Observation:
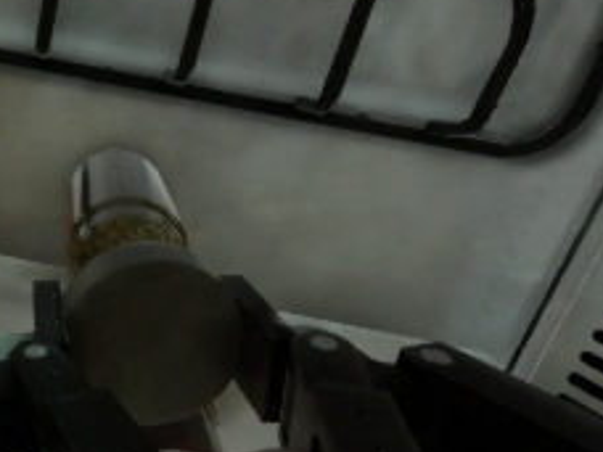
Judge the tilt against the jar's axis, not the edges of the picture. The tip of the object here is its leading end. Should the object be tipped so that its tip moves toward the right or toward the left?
Its tip should move toward the right.
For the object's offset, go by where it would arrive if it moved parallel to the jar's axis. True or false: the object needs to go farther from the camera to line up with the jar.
True
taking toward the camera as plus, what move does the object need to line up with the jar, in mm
-5 mm
